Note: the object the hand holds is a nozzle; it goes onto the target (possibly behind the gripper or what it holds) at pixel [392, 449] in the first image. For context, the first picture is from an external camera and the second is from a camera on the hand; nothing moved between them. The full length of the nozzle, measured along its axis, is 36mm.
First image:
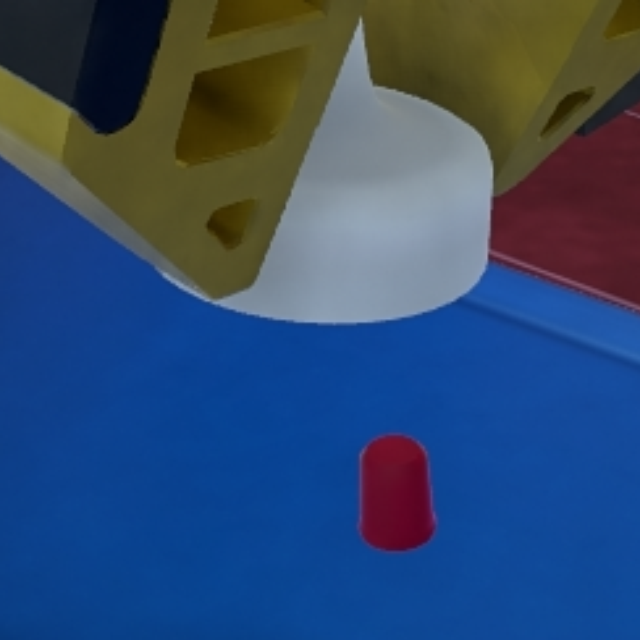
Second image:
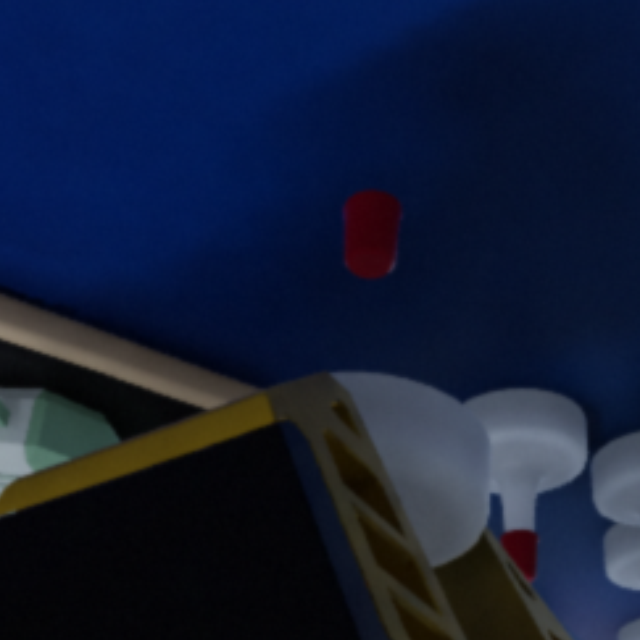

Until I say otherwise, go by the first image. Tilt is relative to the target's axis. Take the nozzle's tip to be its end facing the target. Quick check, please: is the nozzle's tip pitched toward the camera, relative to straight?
Yes

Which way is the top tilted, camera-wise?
Away from the camera.

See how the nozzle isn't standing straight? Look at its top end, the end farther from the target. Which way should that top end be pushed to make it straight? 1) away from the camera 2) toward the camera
2

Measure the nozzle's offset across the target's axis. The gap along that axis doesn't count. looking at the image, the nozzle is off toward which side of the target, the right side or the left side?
the left side

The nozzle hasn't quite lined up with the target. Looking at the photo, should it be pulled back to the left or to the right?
It should be pulled back to the right.

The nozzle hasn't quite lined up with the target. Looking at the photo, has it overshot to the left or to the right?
It has overshot to the left.

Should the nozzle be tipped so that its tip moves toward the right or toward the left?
Its tip should move toward the right.

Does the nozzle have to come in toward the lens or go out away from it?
out

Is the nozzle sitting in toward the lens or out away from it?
in
